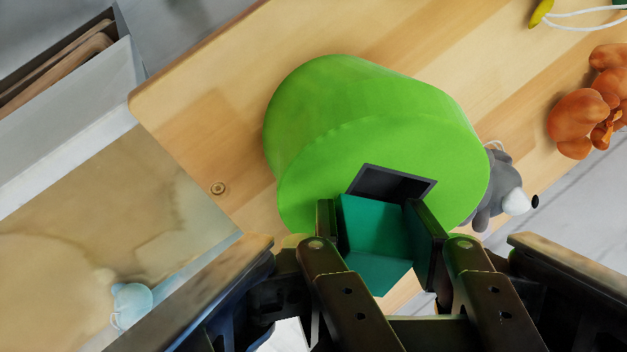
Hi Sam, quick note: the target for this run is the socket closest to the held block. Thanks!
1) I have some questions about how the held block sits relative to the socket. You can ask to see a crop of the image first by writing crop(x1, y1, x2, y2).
crop(260, 82, 530, 352)
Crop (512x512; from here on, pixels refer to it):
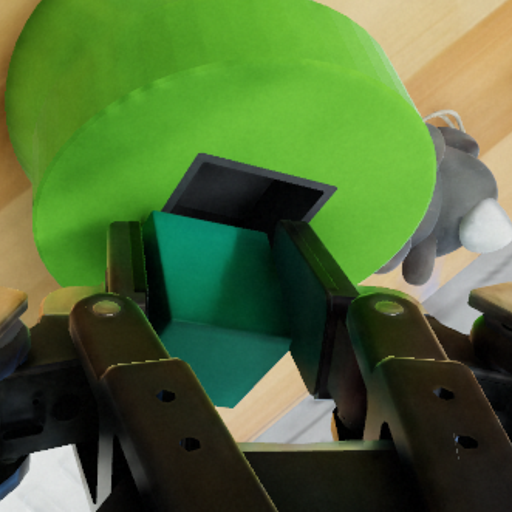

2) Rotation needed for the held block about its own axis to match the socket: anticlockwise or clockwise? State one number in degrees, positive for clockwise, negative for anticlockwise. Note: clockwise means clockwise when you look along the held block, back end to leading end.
0

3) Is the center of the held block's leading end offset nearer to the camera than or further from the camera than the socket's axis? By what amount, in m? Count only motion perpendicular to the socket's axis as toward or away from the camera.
further, 0.008 m

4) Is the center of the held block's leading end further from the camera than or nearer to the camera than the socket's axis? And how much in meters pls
further, 0.008 m

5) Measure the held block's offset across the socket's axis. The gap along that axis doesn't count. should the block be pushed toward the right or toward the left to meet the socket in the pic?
toward the right

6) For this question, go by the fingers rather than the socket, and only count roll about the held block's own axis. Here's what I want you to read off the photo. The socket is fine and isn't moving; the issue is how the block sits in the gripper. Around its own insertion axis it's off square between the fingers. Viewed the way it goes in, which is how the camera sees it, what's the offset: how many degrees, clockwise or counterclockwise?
18 degrees clockwise

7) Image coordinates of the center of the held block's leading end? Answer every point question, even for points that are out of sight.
(183, 260)

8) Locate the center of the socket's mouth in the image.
(232, 221)

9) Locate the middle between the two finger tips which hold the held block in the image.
(201, 253)

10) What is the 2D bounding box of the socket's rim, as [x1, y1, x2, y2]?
[145, 161, 325, 272]

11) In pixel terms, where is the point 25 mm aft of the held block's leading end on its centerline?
(202, 352)

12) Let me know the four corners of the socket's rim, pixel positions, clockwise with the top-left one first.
(203, 161), (325, 191), (257, 272), (145, 250)

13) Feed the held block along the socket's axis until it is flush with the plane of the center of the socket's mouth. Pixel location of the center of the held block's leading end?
(182, 254)

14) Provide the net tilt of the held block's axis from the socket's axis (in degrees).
1°
